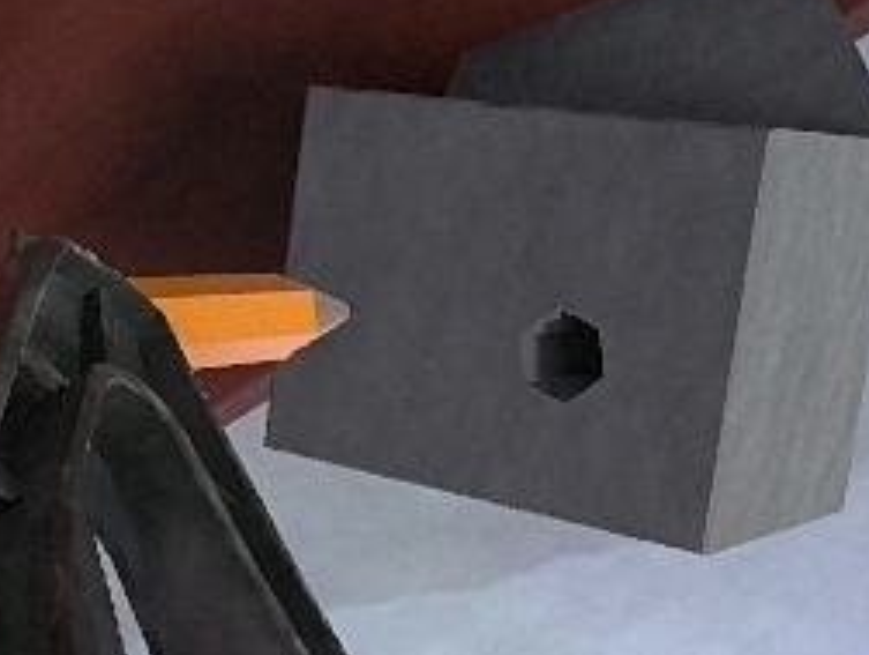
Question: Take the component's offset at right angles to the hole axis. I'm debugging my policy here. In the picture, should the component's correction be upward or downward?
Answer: Downward
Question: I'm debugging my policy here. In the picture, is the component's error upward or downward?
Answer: Upward
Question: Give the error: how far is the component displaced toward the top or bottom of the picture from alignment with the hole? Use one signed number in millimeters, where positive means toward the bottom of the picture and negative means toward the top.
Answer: -6.5 mm
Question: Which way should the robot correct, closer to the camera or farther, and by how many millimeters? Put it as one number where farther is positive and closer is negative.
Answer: -7.0 mm
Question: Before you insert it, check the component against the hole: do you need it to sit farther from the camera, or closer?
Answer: Closer
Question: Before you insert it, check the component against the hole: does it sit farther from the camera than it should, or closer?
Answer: Farther
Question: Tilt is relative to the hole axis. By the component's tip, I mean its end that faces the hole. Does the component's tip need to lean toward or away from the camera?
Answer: It needs to lean toward the camera.
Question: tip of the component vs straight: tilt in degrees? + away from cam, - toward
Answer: +6°
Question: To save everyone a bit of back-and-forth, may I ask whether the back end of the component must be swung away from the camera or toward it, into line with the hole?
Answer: Away
